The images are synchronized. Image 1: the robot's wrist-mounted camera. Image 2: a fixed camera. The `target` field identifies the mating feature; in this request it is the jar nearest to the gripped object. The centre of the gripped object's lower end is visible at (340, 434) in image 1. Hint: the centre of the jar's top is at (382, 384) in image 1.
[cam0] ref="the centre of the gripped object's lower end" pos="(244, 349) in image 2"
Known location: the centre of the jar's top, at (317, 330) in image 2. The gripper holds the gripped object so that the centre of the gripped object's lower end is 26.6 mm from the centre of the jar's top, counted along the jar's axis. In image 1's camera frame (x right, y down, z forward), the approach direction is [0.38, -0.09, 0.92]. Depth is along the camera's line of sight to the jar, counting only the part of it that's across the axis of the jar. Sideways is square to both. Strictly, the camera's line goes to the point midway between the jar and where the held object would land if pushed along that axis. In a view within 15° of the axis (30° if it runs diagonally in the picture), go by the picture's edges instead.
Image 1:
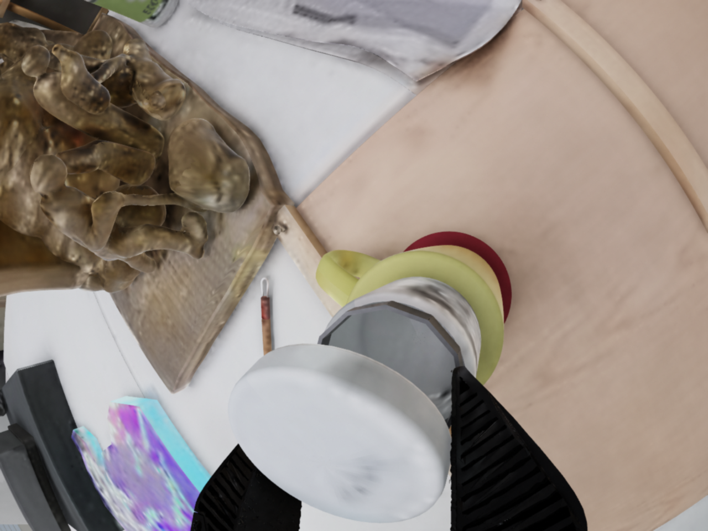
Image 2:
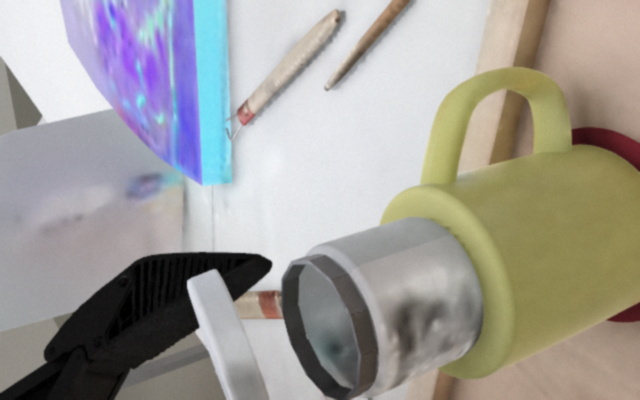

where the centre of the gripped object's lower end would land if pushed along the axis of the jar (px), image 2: (309, 325)
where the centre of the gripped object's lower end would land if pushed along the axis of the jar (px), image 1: (374, 395)
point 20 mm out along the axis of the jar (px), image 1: (360, 411)
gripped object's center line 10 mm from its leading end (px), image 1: (325, 462)
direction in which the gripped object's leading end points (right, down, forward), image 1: [0.35, -0.36, 0.86]
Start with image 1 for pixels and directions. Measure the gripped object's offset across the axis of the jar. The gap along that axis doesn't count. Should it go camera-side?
Yes.
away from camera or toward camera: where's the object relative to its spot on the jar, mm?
away from camera, 5 mm
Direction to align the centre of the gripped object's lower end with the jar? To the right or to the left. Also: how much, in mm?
0 mm
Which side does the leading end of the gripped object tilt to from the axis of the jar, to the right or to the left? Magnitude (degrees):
left, 9°
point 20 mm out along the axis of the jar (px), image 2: (268, 348)
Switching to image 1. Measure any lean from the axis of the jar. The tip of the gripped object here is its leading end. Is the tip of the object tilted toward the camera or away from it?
toward
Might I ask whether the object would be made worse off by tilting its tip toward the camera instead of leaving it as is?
Yes
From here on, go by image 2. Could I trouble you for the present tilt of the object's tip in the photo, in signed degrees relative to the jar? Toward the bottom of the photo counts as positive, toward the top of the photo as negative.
-2°
